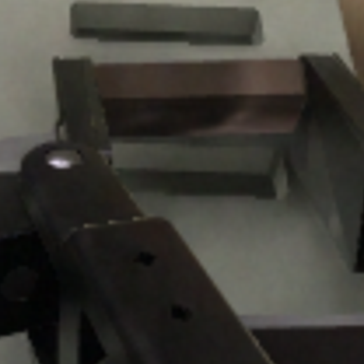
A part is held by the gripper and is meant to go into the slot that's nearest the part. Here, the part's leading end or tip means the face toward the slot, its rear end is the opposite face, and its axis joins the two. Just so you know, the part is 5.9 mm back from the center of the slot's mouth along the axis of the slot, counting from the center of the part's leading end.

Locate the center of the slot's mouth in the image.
(176, 169)
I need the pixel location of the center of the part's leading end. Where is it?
(190, 116)
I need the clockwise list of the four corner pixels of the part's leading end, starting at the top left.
(85, 97), (288, 91), (296, 134), (88, 141)
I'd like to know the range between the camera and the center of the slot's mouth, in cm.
17.9 cm
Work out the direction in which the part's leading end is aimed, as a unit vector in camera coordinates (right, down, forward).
[-0.01, 0.54, 0.84]
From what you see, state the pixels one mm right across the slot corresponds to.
5.5
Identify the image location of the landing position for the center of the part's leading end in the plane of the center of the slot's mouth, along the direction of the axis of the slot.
(186, 134)
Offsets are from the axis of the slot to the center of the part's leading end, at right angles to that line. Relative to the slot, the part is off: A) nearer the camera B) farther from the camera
B
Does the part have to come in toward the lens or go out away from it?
in
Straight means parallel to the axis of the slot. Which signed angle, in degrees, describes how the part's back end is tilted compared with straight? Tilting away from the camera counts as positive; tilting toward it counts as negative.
-10.0°
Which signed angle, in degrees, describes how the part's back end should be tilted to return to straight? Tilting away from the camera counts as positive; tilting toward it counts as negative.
+10.0°
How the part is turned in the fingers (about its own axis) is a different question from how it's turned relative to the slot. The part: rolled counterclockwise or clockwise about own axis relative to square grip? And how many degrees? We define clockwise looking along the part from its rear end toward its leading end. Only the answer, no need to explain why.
1.0° counterclockwise
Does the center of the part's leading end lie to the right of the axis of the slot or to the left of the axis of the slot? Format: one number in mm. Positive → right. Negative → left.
0
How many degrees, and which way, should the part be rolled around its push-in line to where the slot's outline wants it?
3.9° clockwise.
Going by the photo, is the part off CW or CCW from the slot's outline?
It's off 3.9° CCW.
